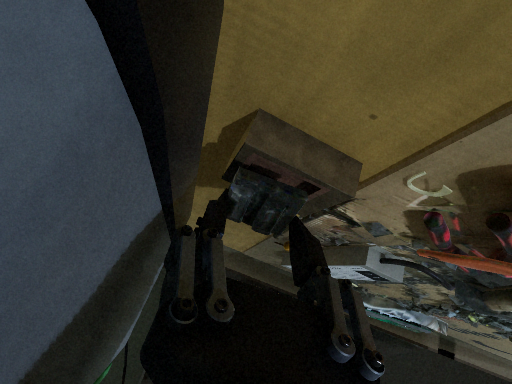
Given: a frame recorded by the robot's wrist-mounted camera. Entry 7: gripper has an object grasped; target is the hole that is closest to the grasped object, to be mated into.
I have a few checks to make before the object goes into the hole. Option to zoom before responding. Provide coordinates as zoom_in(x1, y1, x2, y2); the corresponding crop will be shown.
zoom_in(170, 100, 340, 270)
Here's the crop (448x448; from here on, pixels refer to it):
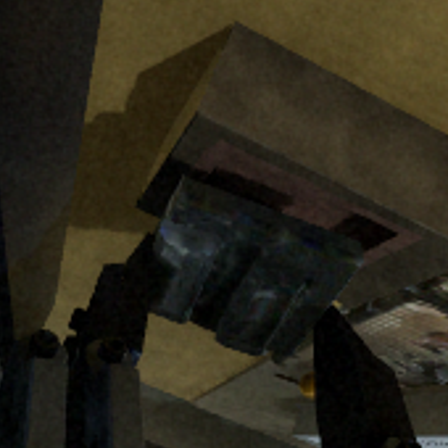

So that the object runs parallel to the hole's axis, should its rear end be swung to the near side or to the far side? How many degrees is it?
Far side, 30.0°

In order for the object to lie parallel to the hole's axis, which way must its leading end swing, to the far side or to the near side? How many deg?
Near side, 30.0°

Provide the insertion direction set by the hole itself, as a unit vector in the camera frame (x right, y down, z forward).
[0.33, -0.87, 0.37]

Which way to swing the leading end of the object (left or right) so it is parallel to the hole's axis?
Right

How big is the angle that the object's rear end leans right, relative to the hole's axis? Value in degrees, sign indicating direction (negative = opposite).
11.5

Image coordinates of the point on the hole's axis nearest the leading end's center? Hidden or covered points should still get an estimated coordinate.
(266, 276)

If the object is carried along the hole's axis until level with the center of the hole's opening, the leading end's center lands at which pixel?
(262, 199)

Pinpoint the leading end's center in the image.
(240, 259)

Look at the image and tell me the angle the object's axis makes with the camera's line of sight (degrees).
40.3°

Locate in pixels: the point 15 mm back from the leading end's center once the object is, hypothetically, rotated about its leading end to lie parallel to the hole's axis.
(223, 306)

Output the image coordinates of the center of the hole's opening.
(286, 217)

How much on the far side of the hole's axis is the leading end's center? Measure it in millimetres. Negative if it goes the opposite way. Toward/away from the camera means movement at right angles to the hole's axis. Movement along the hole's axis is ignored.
-6.3

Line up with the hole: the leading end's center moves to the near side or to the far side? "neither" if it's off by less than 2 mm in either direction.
Far side

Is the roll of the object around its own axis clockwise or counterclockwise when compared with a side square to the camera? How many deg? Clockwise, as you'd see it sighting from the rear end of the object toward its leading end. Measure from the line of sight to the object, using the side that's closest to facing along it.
Clockwise, 22.4°

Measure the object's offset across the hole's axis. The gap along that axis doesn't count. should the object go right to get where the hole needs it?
yes

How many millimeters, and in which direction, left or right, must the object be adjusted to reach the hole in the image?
8.7 mm, right

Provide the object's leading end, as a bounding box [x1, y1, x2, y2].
[133, 175, 354, 333]

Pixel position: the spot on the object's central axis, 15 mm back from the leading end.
(238, 294)
